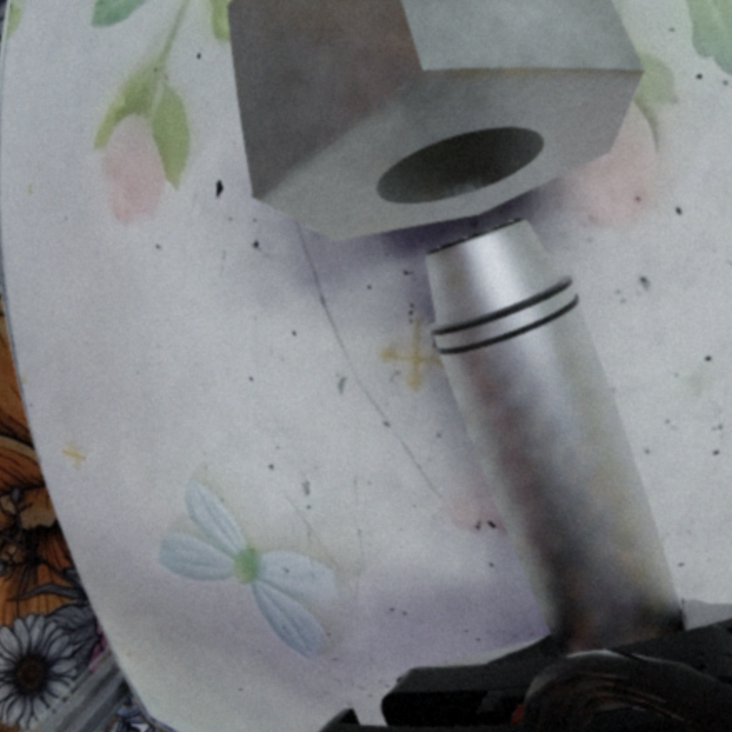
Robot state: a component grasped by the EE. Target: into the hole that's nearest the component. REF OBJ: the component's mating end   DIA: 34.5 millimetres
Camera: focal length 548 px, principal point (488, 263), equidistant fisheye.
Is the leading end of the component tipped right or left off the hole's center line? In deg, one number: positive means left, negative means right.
3
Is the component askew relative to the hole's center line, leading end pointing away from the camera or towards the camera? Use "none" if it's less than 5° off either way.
towards
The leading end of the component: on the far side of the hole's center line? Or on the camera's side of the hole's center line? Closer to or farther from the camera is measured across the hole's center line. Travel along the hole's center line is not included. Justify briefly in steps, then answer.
Leading end at (474, 234), hole at (461, 169)
Gap along the axis ≈ 10.6 mm
Pushed straight in, it lands at (461, 191)
Its miss has a component of 20.9 px away from the camera
Scale that way ≈ 1.43 px/mm
Offset = 20.9 / 1.43 = 14.6 mm
Answer: far side
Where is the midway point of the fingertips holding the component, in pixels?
(634, 631)
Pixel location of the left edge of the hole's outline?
(378, 195)
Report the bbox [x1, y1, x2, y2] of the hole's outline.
[376, 127, 544, 203]
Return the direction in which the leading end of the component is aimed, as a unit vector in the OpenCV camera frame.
[-0.34, -0.94, -0.05]
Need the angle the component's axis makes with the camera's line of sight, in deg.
89°
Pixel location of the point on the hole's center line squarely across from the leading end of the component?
(476, 217)
